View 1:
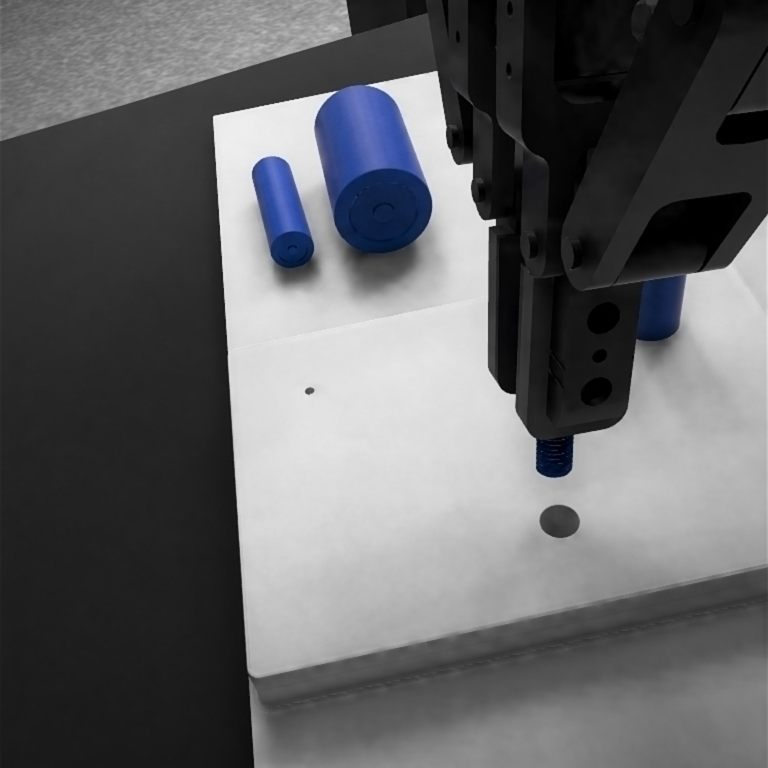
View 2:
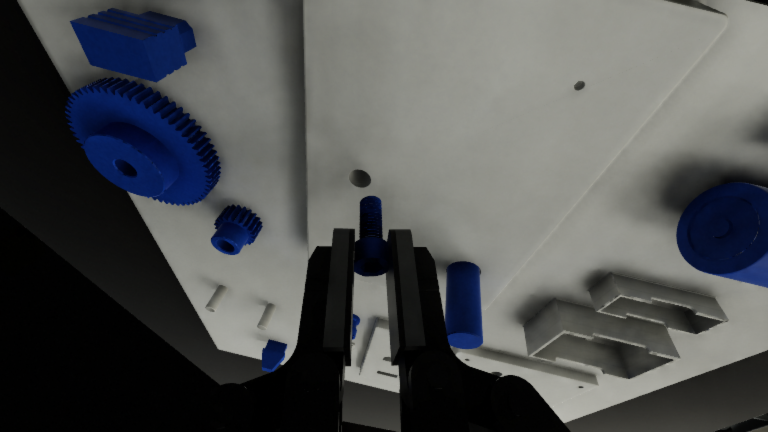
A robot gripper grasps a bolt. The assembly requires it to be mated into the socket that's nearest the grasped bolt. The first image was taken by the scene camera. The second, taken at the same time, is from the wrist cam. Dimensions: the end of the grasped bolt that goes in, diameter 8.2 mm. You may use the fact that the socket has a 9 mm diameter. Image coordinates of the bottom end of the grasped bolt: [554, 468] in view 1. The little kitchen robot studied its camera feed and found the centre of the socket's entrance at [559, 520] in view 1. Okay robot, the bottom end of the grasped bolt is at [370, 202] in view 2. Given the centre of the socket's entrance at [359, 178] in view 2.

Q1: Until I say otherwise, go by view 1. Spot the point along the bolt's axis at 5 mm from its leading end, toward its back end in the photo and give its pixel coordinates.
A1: [554, 450]

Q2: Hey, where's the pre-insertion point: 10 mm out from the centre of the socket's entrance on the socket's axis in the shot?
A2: [560, 495]

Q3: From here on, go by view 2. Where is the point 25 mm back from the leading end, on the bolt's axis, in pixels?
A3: [371, 259]

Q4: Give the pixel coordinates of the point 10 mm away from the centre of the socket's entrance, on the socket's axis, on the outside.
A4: [353, 195]

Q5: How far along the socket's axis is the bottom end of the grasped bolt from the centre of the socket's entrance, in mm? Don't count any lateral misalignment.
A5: 11.1 mm

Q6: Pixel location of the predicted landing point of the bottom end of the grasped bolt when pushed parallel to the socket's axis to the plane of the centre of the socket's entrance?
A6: [376, 184]

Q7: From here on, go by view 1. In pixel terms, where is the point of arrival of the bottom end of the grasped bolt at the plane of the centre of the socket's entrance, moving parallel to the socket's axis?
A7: [553, 496]

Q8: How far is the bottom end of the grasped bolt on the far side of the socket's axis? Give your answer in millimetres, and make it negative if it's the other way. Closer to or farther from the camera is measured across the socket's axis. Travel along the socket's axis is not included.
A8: 6.8

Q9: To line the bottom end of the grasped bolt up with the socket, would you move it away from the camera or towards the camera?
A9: Towards

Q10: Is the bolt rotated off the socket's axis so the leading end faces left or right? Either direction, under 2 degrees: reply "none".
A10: none

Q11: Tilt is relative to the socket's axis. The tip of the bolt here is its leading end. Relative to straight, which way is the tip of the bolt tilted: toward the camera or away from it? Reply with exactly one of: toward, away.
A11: toward

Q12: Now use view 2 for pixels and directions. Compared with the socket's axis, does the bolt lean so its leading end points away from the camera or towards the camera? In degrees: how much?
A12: Towards, 3 degrees

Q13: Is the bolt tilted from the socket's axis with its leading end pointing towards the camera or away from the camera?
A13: Towards
